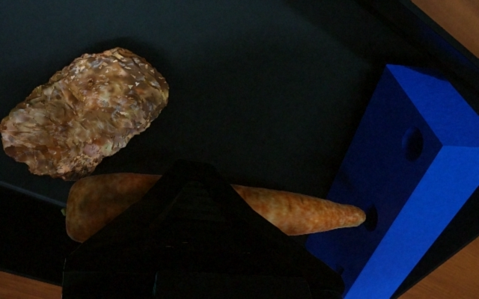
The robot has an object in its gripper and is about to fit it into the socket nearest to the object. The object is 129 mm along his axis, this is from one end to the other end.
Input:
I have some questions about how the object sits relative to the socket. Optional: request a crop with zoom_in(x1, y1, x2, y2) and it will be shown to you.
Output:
zoom_in(280, 160, 400, 280)
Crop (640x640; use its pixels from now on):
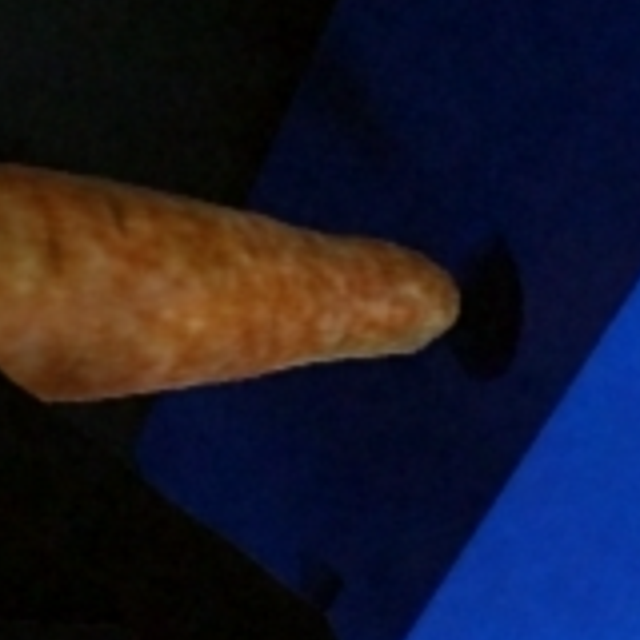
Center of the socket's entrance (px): (480, 301)
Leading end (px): (455, 300)
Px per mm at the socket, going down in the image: 11.9
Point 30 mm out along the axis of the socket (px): (145, 296)
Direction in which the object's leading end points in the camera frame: [0.95, 0.07, 0.29]
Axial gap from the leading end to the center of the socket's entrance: 1.4 mm
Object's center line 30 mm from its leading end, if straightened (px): (121, 295)
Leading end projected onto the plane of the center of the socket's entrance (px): (470, 300)

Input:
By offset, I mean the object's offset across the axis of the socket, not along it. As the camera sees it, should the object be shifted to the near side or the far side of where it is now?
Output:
the near side

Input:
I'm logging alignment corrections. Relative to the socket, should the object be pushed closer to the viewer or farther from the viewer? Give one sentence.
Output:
It should be pushed closer to the viewer.

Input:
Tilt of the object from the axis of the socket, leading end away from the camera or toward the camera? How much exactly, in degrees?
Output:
Away, 6°

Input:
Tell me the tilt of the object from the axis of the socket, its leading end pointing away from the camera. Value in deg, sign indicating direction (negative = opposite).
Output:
6

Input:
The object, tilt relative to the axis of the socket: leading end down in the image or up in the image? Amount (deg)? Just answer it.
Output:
0°
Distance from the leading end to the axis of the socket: 1.7 mm
